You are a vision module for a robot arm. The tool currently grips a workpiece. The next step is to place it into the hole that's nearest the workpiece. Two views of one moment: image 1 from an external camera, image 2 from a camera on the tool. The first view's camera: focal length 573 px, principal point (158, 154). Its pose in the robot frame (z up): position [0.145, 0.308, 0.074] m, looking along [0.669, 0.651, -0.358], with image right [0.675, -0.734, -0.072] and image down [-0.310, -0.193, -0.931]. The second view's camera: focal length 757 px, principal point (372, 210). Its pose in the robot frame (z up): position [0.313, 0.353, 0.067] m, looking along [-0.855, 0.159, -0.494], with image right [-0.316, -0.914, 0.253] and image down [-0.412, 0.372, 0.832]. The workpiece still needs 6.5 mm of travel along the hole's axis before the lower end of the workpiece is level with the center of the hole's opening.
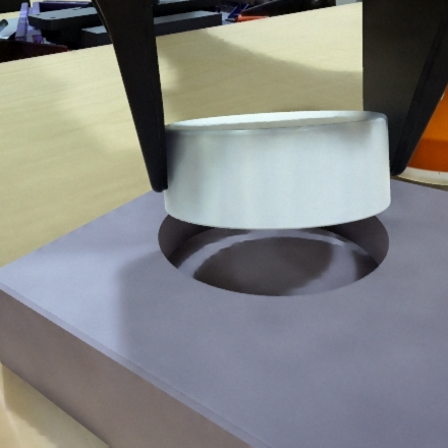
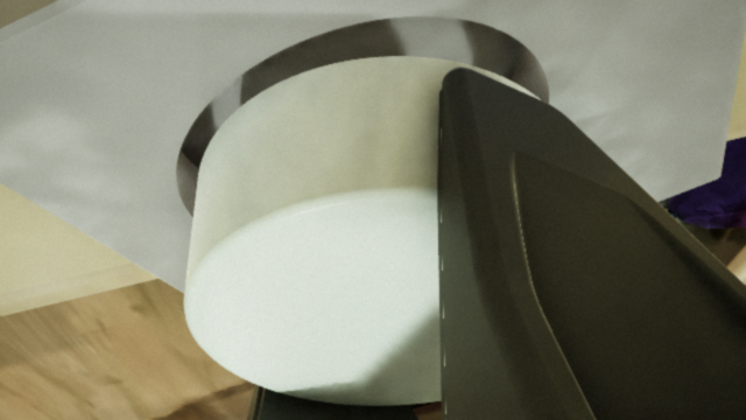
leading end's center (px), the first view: (273, 202)
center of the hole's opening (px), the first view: (269, 230)
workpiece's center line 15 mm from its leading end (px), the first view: (270, 129)
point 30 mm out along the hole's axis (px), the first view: (268, 90)
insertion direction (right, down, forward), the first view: [0.07, 0.93, 0.36]
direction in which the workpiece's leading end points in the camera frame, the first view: [0.07, 0.99, 0.12]
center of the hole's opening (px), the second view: (368, 157)
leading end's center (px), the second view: (388, 197)
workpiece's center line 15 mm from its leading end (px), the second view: (395, 307)
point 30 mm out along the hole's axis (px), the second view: (440, 387)
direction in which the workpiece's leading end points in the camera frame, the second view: [-0.04, -0.79, 0.61]
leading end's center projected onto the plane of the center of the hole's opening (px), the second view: (374, 154)
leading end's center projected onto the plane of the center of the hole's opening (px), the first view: (273, 230)
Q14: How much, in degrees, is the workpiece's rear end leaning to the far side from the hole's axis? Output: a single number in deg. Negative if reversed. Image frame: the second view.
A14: -8.9
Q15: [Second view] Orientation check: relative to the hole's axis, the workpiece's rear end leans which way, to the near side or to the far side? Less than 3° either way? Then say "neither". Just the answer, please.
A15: near side
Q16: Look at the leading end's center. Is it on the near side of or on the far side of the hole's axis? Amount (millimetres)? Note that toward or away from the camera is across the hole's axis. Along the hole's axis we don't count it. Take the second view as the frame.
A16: 0 mm
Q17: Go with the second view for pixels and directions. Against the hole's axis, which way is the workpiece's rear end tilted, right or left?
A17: left
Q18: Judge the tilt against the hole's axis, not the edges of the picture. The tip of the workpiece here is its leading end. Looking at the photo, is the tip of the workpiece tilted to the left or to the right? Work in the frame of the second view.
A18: To the right.
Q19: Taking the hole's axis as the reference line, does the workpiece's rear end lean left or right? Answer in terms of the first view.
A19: left
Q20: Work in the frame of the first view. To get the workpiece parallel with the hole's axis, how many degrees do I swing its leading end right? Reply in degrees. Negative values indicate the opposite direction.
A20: -2.4
